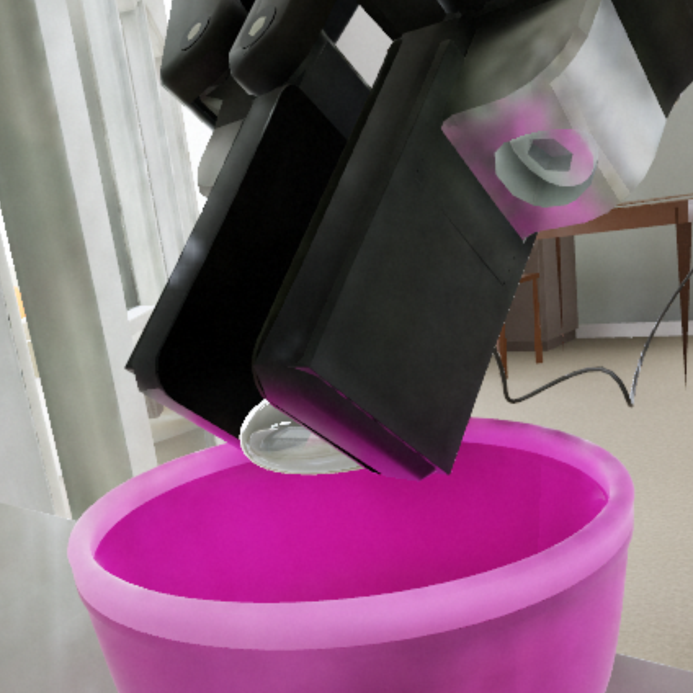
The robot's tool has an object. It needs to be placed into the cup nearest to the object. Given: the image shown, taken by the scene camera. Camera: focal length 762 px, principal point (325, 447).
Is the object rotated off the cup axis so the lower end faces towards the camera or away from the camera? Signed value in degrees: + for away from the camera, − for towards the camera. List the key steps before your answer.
If it were straight, the object would be seen about 74° from end-on
It's seen about 77° from end-on
Its top leans 77 - 74 = 3° away from the camera, so its lower end points towards the camera
Answer: -3
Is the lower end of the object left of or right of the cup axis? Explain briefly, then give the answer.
Lower end at (334, 456), cup at (344, 484)
Gap along the axis ≈ 3.3 mm
Pushed straight in, it lands at (338, 485)
Its miss has a component of 6.2 px left
Scale that way ≈ 9.16 px/mm
Offset = 6.2 / 9.16 = 0.7 mm
Answer: Left
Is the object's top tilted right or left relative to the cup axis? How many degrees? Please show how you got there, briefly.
Lower end at (334, 456)
10 mm back along its center line: (324, 364)
If it were straight, that would be at (322, 365)
The difference has a component of 2.5 px right
At about 9.54 px/mm, that's 2.5 / 9.54 = 0.3 mm
Its top leans asin(0.3 / 10) = 2° that way, so its lower end points left
Answer: Right, 2 deg
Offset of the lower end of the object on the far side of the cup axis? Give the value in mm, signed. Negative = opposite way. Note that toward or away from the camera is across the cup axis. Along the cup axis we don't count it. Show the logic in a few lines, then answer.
Lower end at (334, 456), cup at (344, 484)
Gap along the axis ≈ 3.3 mm
Pushed straight in, it lands at (338, 485)
Its miss has a component of 0.4 px towards the camera
Scale that way ≈ 2.83 px/mm
Offset = 0.4 / 2.83 = 0.1 mm
Answer: -0.1
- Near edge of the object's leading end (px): (336, 479)
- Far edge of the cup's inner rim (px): (335, 426)
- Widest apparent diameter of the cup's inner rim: 525 px
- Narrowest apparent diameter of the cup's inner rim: 169 px
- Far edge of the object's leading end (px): (332, 438)
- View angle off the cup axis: 72 deg
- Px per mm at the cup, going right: 9.2
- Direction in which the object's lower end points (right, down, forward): [0.11, 0.97, 0.22]
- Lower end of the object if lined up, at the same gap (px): (340, 455)
